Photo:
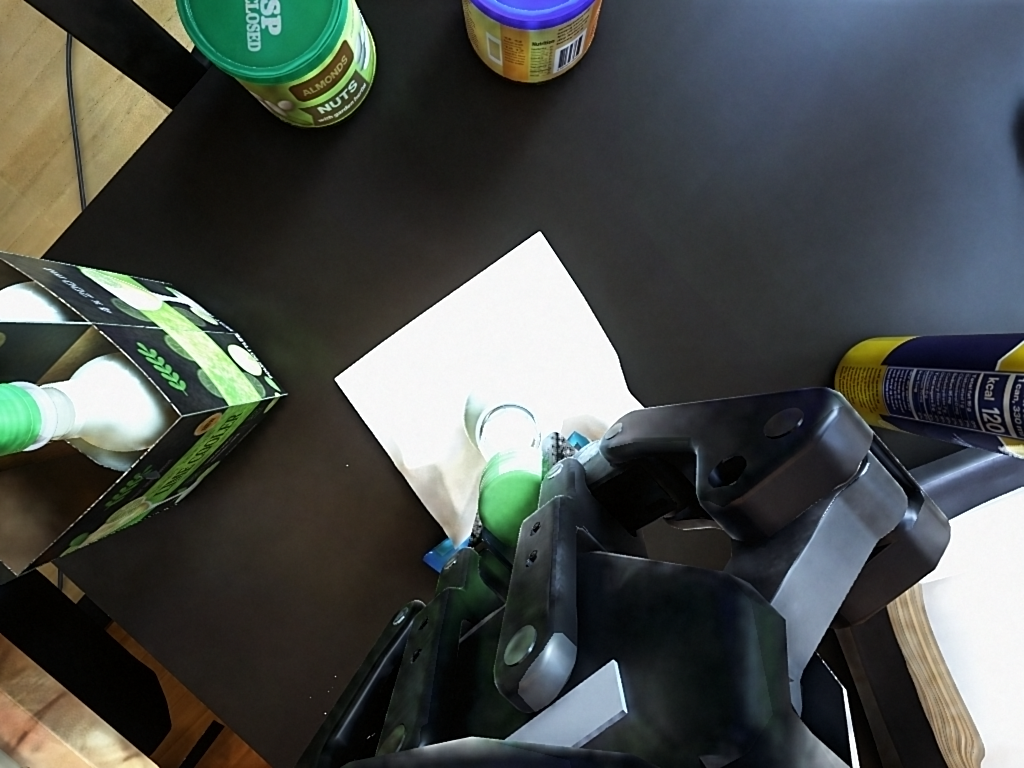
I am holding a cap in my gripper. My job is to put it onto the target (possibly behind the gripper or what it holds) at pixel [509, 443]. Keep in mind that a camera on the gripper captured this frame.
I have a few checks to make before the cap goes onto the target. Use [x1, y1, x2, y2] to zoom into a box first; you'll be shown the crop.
[400, 360, 630, 590]
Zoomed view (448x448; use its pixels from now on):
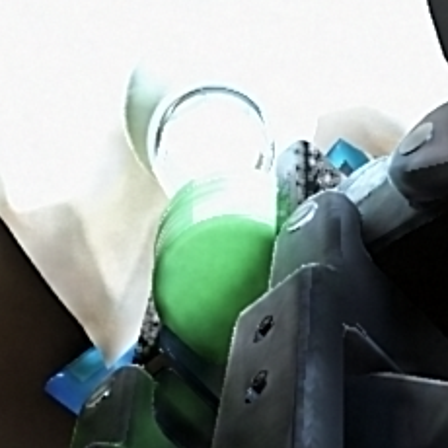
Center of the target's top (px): (212, 162)
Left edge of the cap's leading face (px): (156, 240)
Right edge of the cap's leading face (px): (314, 240)
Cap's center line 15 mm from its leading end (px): (236, 286)
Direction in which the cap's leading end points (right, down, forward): [0.01, -0.25, 0.97]
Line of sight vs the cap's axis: 26°
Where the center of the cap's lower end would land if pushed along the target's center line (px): (235, 225)
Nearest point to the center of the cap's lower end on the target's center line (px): (211, 173)
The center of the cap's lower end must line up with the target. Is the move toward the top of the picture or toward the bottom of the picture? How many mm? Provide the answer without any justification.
Up, 11 mm
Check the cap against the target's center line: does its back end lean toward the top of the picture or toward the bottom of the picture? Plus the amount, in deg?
Down, 10°
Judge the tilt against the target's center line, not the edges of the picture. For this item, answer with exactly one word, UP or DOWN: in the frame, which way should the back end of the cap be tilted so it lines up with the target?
UP
